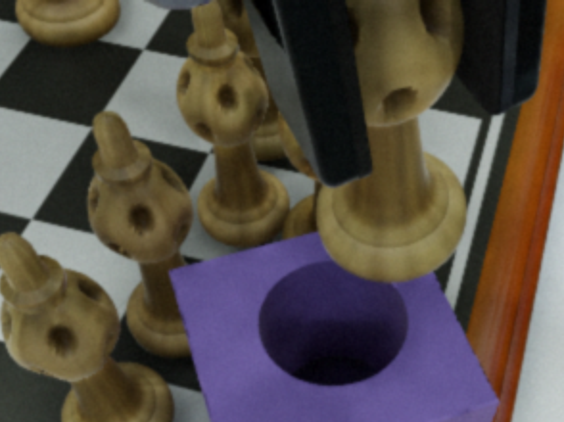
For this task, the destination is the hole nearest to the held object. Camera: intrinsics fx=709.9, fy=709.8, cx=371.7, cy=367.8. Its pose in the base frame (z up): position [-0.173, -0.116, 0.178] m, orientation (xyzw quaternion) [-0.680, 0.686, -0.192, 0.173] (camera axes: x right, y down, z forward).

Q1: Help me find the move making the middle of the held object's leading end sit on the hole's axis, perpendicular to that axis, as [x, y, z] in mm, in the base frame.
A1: [-8.7, 11.1, 0.0]

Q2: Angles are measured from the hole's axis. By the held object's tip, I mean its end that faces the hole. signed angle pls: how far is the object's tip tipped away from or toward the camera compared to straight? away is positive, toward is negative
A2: +7°

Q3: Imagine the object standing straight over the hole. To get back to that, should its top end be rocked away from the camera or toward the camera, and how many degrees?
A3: Away from the camera, 7 degrees.

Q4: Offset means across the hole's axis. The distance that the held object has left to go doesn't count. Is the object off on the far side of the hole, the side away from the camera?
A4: Yes

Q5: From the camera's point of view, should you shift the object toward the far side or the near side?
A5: The near side

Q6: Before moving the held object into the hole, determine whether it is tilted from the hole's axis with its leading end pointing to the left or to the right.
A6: Right

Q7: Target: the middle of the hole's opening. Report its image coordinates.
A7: [333, 320]

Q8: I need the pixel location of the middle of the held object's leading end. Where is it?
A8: [391, 222]

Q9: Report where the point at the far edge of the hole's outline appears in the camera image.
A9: [335, 260]

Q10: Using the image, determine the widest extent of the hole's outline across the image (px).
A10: 150 px

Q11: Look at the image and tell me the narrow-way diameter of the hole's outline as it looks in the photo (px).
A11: 124 px

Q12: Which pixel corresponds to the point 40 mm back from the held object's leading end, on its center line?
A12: [379, 47]

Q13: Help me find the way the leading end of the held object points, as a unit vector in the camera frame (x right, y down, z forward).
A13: [0.07, 0.39, 0.92]

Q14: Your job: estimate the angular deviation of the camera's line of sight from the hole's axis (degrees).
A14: 34°

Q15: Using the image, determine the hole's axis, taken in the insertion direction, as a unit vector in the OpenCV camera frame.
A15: [-0.02, 0.50, 0.87]

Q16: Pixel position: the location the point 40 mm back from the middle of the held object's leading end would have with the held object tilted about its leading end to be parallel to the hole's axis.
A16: [405, 23]

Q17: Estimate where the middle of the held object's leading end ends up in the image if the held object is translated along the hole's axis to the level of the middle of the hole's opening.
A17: [387, 285]
